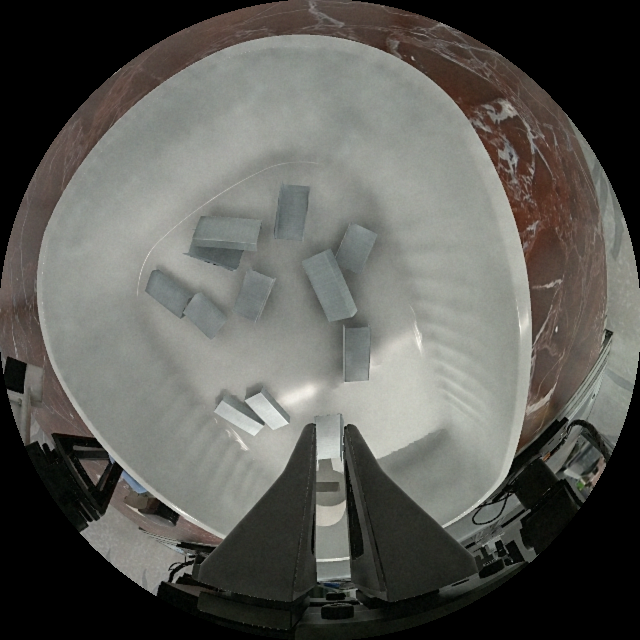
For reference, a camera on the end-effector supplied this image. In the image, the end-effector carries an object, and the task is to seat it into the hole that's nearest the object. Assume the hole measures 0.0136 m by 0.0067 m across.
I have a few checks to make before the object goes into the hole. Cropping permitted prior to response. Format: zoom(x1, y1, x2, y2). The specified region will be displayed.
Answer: zoom(260, 400, 370, 510)
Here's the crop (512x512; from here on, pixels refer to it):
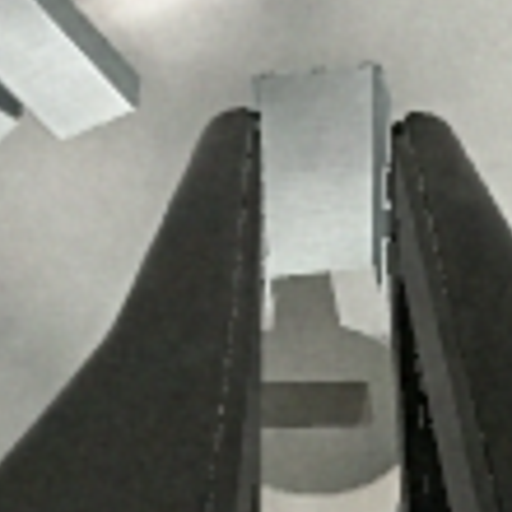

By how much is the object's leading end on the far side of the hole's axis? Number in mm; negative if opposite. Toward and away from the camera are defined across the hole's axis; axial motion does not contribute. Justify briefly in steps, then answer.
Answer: Leading end at (323, 288), hole at (313, 404)
Gap along the axis ≈ 15.8 mm
Pushed straight in, it lands at (313, 360)
Its miss has a component of 43.3 px farther from the camera
Scale that way ≈ 6.65 px/mm
Offset = 43.3 / 6.65 = 6.5 mm
So: +6.5

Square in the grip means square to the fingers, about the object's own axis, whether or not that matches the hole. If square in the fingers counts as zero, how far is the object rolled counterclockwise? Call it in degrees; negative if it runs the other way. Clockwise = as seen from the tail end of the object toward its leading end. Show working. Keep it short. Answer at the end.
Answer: Across its leading end, its midline runs from (264, 294) to (381, 280)
Square in the fingers, that would run from (264, 289) to (382, 285)
So it's rolled about 6° counterclockwise
So: +6

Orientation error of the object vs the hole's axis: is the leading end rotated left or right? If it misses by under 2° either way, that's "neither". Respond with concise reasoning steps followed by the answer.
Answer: Leading end at (323, 288)
20 mm back along its center line: (320, 159)
If it were straight, that would be at (338, 171)
The difference has a component of 20.1 px left
At about 10.13 px/mm, that's 20.1 / 10.13 = 2.0 mm
Its tail end leans asin(2.0 / 20) = 6° that way, so its leading end points right
So: Right

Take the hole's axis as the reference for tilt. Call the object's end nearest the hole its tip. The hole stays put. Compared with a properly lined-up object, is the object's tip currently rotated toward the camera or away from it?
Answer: The tip is rotated 4° toward the camera.

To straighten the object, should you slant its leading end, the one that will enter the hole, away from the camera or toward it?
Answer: away

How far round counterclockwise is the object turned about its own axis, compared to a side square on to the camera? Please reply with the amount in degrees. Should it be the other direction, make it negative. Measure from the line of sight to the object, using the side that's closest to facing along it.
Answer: +7
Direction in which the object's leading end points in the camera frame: [0.04, 0.98, 0.20]
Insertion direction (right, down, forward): [-0.05, 0.96, 0.28]
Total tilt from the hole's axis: 7°
